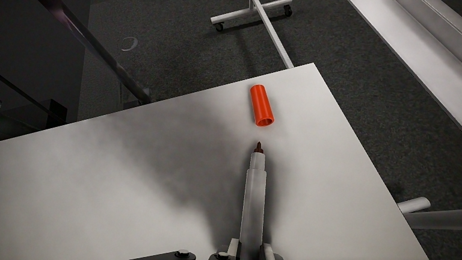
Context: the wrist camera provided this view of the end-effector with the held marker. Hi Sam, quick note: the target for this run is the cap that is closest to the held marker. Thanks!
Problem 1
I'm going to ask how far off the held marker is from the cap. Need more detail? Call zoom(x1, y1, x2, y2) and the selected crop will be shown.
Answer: zoom(200, 100, 300, 200)
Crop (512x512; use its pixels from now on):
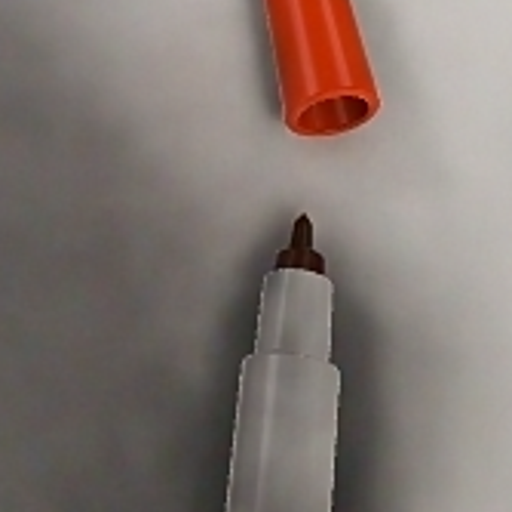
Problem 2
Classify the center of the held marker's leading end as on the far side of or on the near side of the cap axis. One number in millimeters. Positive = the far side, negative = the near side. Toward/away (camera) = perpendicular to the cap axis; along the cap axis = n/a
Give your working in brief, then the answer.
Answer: Leading end at (304, 212), cap at (333, 115)
Gap along the axis ≈ 15.4 mm
Pushed straight in, it lands at (286, 130)
Its miss has a component of 4.5 px to the far side
Scale that way ≈ 2.57 px/mm
Offset = 4.5 / 2.57 = 1.8 mm
So: 1.8
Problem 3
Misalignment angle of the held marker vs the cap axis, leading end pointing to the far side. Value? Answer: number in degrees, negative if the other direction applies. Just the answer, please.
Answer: 5
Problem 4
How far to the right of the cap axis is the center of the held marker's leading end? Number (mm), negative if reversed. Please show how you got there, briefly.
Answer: Leading end at (304, 212), cap at (333, 115)
Gap along the axis ≈ 15.4 mm
Pushed straight in, it lands at (286, 130)
Its miss has a component of 48.9 px left
Scale that way ≈ 5.89 px/mm
Offset = 48.9 / 5.89 = 8.3 mm
So: -8.3
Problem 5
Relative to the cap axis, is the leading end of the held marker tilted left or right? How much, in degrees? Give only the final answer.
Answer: 15 deg right
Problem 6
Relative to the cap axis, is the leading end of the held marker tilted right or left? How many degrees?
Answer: 15 deg right
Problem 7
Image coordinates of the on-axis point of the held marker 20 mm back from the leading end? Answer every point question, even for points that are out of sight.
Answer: (294, 328)
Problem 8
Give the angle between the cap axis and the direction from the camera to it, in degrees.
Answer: 64
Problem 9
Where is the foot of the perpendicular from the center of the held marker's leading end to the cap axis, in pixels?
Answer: (353, 198)
